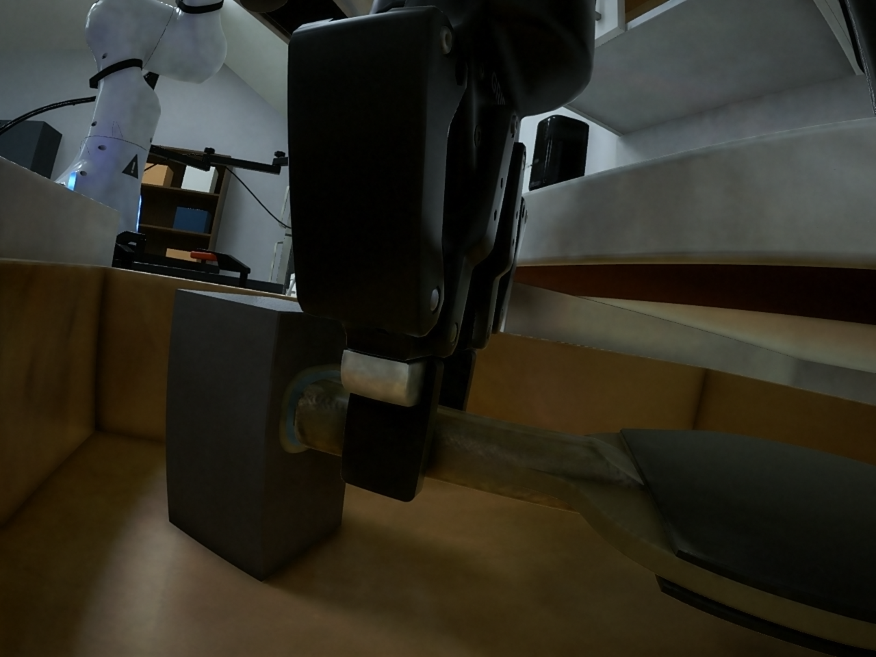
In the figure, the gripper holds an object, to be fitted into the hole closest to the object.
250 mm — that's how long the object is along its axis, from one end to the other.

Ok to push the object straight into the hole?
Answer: Yes. It's lined up and straight, so push it straight in.
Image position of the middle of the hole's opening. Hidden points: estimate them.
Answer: (319, 406)
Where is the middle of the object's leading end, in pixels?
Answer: (321, 408)
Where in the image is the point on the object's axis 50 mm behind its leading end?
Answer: (466, 447)
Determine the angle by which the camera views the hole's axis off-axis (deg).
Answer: 59 degrees
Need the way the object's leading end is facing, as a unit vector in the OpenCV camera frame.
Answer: [-0.94, -0.17, 0.30]
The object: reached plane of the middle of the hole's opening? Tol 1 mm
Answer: Yes
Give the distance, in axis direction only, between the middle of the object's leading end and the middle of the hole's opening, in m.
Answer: 0.0009 m
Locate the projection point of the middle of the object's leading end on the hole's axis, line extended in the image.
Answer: (321, 407)
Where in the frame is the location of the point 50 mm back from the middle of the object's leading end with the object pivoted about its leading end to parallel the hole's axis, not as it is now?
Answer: (465, 449)
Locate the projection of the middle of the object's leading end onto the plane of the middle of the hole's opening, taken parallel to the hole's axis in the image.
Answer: (318, 407)
